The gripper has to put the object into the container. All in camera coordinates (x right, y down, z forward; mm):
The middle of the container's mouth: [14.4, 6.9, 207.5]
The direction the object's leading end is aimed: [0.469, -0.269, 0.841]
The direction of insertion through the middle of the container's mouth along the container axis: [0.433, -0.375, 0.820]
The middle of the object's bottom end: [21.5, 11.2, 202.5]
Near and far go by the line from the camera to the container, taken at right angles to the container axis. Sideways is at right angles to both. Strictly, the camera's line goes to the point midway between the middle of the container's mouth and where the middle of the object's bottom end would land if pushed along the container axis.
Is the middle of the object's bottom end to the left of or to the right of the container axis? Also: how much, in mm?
8.6 mm right

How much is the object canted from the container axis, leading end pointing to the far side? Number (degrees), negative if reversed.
+4

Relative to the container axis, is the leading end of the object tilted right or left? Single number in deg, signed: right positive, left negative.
+5
